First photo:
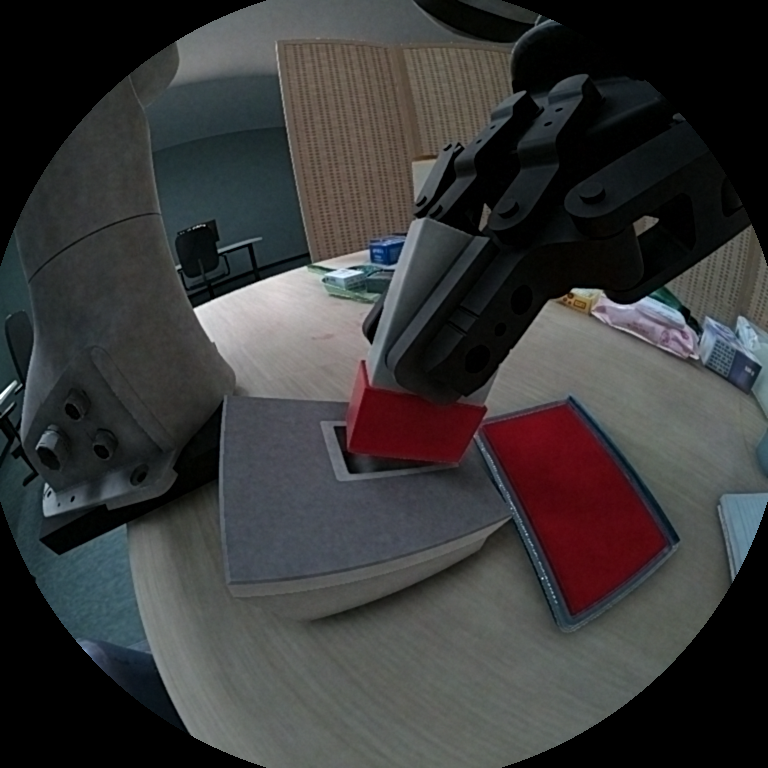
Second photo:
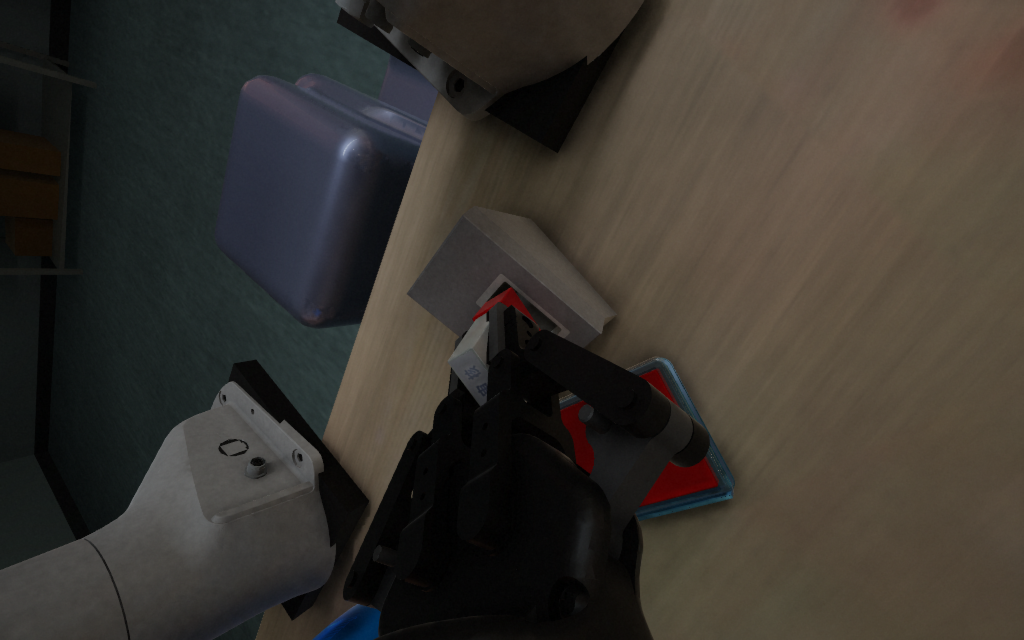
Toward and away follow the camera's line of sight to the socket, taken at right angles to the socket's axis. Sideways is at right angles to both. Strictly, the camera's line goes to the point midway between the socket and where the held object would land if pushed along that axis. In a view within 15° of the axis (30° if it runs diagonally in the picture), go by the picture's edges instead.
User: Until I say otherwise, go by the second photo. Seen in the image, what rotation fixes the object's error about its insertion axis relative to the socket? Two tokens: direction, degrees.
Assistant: anticlockwise 16
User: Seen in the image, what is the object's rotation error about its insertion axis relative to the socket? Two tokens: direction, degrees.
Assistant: clockwise 16
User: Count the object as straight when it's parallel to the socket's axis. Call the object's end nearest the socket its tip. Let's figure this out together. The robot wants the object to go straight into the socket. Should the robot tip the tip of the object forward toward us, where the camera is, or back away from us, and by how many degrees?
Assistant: Forward toward us, 8 degrees.
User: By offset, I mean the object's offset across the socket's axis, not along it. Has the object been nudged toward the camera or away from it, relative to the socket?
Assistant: Away from it
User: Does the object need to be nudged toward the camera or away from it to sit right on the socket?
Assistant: Toward it
